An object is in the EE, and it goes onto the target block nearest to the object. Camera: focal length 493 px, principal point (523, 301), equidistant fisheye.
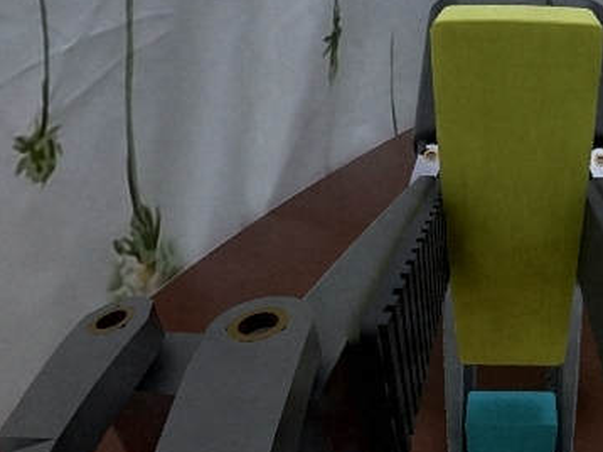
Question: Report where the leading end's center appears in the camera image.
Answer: (511, 347)

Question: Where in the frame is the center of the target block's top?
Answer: (511, 406)

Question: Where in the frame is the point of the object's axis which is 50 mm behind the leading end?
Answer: (514, 194)

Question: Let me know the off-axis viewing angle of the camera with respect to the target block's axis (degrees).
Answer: 42 degrees

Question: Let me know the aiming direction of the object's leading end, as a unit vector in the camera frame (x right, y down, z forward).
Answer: [-0.03, 0.70, 0.71]

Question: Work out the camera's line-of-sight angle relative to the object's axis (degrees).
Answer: 39 degrees

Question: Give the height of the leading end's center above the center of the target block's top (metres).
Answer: 0.0257 m

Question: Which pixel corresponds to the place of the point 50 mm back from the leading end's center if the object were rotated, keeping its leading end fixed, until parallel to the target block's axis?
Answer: (515, 177)

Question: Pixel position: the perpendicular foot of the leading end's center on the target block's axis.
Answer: (512, 345)

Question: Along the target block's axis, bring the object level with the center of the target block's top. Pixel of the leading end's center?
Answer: (510, 408)

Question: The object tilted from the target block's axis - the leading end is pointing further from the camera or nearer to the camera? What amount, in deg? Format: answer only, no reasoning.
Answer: Further, 9 degrees

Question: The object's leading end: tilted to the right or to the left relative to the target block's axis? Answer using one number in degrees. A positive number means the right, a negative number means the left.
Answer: 0

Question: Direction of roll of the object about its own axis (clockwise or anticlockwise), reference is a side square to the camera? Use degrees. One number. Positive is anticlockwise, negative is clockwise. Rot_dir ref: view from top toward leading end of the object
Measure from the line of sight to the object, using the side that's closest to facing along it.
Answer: 0

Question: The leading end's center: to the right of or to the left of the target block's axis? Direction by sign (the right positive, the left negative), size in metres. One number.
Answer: -0.0003

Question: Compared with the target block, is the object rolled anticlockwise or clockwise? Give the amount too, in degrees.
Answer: Clockwise, 1 degree

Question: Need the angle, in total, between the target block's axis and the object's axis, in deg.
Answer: 9 degrees
